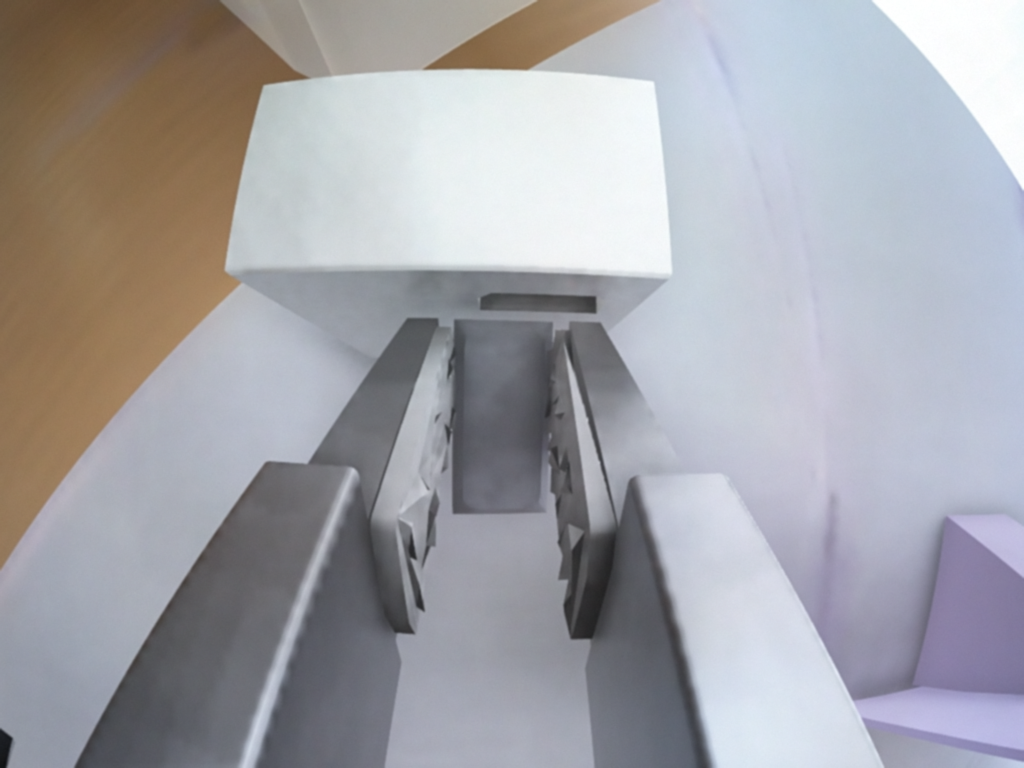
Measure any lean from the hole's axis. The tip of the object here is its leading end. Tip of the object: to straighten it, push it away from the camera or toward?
Away
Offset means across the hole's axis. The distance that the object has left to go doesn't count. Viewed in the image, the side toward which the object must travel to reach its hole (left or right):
Right
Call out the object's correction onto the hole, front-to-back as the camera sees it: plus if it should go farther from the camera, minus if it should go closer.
-2.2 mm
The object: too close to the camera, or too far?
Too far
